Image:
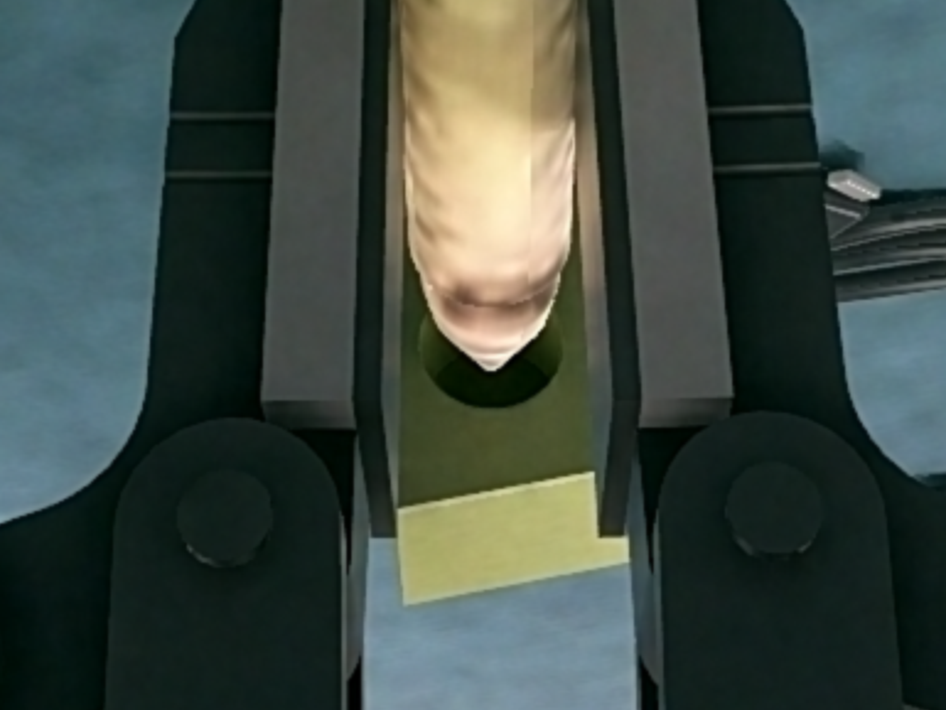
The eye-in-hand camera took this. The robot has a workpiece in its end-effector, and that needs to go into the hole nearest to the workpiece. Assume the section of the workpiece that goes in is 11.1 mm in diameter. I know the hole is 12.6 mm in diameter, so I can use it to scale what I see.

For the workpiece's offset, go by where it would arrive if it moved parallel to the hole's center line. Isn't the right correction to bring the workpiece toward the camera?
No
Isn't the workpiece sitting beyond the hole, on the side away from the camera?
No
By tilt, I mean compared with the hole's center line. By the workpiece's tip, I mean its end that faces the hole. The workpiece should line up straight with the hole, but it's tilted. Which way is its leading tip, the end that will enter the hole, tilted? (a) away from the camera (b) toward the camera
b
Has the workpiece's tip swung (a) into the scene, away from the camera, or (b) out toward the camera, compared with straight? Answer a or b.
b
